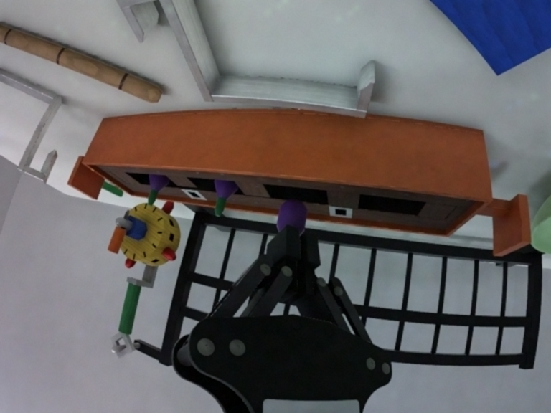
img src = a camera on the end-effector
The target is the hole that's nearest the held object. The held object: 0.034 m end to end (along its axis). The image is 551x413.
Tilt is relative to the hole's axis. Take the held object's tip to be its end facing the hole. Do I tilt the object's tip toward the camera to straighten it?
Yes.
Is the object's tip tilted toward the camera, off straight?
No.
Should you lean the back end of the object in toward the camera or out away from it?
away
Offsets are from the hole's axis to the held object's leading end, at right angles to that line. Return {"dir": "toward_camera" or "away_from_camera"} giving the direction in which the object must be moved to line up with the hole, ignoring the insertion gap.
{"dir": "away_from_camera"}
